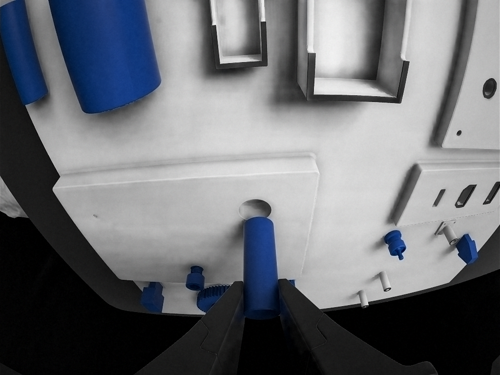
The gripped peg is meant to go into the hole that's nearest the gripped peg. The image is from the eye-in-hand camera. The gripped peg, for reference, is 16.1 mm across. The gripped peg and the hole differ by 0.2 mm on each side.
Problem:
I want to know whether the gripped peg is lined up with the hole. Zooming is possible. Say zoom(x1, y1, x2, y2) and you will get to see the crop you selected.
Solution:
zoom(190, 170, 350, 330)
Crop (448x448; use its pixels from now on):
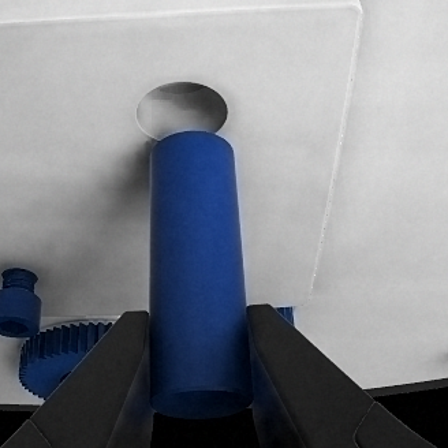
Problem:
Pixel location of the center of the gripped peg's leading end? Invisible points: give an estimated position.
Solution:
(192, 155)
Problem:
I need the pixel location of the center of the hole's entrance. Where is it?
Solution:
(181, 115)
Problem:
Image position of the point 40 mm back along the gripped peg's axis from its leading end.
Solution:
(199, 349)
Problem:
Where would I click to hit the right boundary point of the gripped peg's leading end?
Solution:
(234, 153)
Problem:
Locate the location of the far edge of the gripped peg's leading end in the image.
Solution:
(193, 179)
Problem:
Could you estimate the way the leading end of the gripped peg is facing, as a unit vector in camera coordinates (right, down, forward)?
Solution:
[-0.01, -0.69, 0.72]
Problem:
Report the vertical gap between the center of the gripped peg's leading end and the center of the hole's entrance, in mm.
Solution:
2.7 mm
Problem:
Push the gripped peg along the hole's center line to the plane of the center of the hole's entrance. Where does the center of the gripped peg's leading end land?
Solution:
(191, 144)
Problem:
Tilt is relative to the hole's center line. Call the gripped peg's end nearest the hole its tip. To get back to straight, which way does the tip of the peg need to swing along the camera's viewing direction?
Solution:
Away from the camera
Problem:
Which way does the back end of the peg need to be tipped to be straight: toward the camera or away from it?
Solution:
The back end needs to be tipped toward the camera.
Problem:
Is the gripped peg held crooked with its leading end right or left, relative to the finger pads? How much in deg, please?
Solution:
Right, 1°
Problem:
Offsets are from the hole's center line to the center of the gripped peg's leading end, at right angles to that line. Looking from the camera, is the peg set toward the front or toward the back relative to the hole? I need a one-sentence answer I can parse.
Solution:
It is set toward the back.
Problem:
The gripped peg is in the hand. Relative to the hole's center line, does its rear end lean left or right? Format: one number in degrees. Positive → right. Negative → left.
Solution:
0
